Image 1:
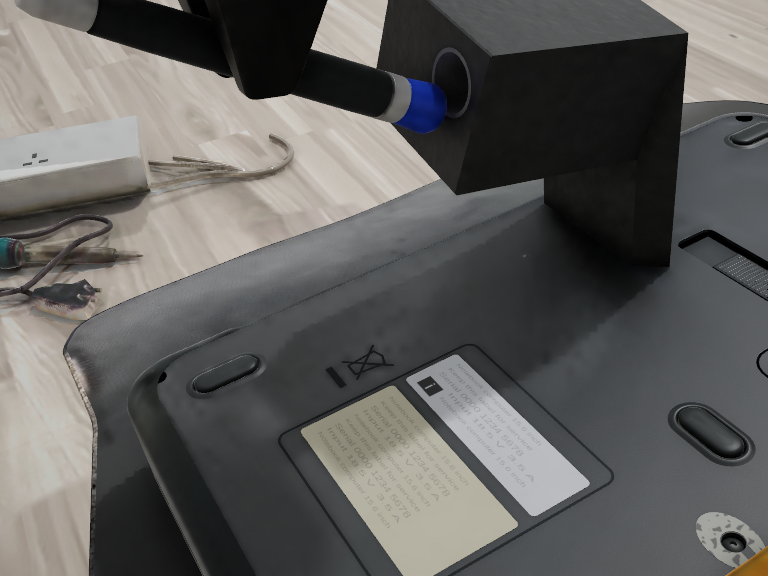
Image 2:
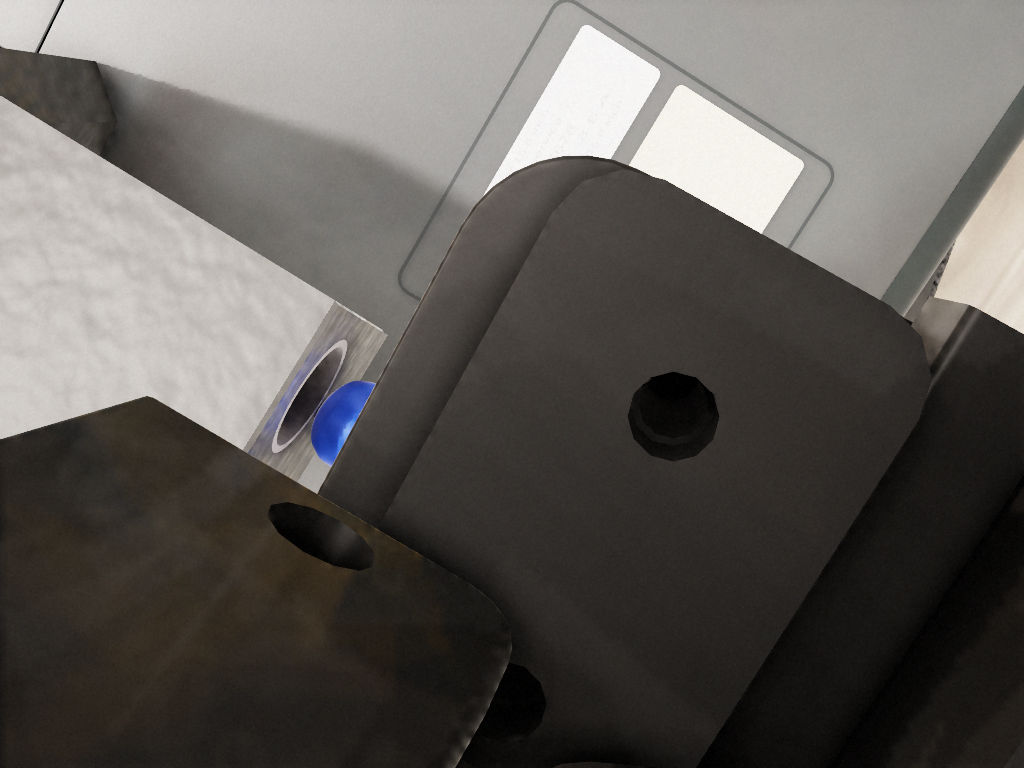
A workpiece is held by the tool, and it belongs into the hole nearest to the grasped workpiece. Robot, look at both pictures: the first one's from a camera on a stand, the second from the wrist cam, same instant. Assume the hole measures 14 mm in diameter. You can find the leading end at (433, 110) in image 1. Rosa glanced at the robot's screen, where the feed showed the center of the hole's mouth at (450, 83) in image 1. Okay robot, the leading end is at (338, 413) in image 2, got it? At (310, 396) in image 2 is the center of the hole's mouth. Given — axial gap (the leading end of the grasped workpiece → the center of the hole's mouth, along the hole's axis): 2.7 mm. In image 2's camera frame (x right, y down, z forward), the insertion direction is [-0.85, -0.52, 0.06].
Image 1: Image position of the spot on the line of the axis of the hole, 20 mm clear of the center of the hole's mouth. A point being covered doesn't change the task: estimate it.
(375, 92)
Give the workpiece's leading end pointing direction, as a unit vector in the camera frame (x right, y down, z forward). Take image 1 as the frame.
[0.77, 0.10, 0.63]
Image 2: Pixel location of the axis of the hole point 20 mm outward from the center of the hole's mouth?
(450, 483)
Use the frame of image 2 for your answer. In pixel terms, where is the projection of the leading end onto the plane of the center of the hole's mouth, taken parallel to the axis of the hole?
(320, 402)
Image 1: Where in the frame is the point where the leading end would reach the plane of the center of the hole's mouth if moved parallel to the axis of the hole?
(443, 109)
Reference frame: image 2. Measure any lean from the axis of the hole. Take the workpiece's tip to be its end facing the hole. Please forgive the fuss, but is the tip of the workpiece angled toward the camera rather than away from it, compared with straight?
No
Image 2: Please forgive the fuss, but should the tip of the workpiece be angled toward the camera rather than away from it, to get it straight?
Yes
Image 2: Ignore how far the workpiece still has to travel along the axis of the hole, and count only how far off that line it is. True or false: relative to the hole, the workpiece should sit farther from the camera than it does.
False
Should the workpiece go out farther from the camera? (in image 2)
No
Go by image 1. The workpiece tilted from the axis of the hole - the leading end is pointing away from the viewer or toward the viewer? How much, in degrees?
away, 10°
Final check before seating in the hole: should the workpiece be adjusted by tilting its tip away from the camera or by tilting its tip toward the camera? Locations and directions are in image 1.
It should be adjusted by tilting its tip 10° toward the camera.
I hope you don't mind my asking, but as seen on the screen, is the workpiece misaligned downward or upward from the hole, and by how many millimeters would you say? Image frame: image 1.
Downward, 5.7 mm
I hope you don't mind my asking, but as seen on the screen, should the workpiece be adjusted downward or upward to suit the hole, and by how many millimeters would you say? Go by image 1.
Upward, 5.7 mm
